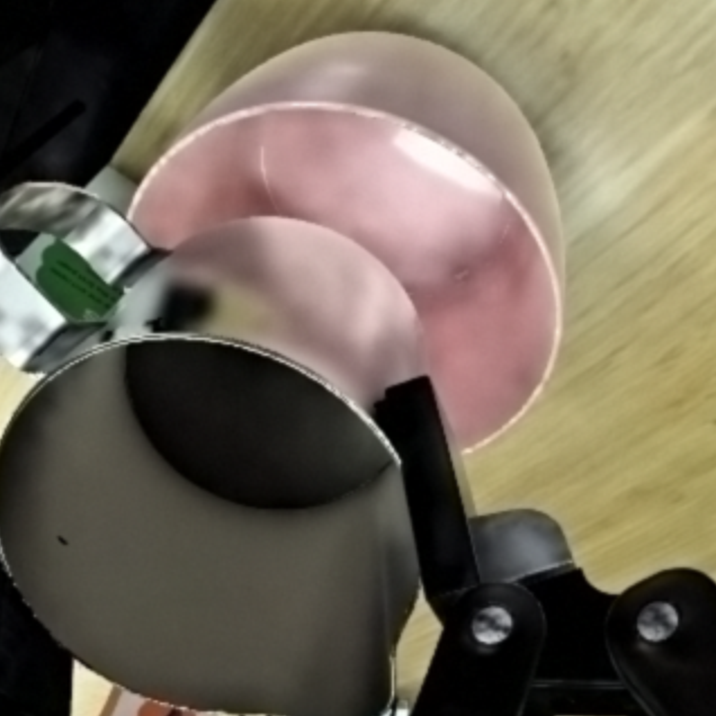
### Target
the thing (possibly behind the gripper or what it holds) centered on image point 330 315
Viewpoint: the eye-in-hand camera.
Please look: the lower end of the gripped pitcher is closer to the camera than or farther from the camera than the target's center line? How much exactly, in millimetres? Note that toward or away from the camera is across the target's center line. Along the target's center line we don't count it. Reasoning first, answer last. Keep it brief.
Leading end at (271, 372), target at (330, 315)
Gap along the axis ≈ 29.8 mm
Pushed straight in, it lands at (302, 301)
Its miss has a component of 2.5 px closer to the camera
Scale that way ≈ 2.81 px/mm
Offset = 2.5 / 2.81 = 0.9 mm
=> Closer, 0.9 mm
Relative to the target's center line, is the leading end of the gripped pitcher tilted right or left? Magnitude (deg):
Left, 1°
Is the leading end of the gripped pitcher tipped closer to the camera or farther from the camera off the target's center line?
Farther
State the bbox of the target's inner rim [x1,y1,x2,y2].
[126, 110, 554, 468]
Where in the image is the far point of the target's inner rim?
(272, 447)
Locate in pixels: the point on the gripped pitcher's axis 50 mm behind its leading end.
(234, 458)
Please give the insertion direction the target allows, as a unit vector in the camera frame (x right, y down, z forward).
[0.29, -0.56, 0.77]
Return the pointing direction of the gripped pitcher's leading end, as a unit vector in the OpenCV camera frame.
[0.14, -0.21, 0.97]
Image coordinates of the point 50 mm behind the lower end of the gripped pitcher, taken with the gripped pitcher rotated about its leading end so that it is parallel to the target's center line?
(200, 530)
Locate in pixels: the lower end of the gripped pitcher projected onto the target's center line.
(301, 388)
